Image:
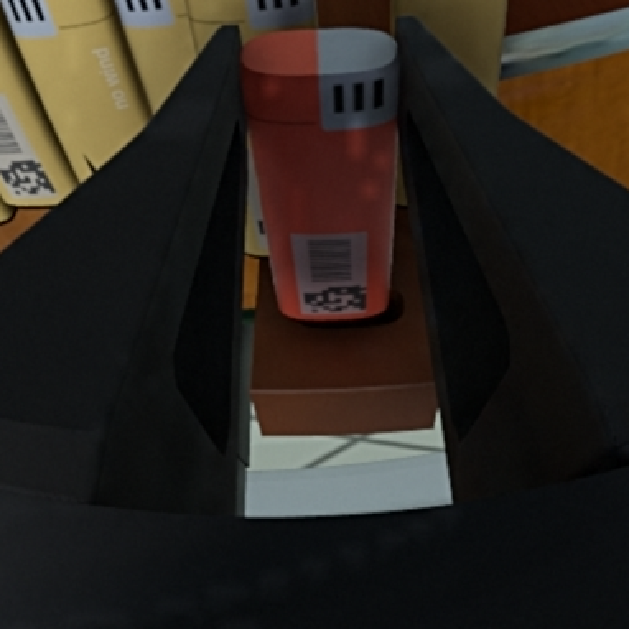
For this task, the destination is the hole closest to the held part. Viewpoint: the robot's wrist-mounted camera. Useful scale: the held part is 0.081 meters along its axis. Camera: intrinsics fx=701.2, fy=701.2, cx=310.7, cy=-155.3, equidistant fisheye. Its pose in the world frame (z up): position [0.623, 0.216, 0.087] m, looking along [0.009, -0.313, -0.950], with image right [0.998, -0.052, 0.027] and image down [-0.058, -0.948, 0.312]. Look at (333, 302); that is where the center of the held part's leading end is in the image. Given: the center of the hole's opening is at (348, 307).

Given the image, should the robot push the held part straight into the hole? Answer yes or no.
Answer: No. Swing the held part's rear end 6° away from the camera, pivoting on its leading end. Move the held part 3.4 mm right. Then guide it straight in.

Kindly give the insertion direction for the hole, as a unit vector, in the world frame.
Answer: [0.00, -1.00, 0.00]

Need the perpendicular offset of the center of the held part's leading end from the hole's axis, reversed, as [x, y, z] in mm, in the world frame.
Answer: [3.4, 0.0, -0.2]

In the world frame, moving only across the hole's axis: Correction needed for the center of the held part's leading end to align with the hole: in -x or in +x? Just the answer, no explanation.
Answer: +x
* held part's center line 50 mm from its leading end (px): (325, 175)
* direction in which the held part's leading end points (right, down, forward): [0.05, 0.91, 0.42]
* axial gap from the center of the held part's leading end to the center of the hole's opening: 2.8 mm
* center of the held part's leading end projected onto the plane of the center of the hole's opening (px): (334, 309)
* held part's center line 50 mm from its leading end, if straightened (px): (324, 153)
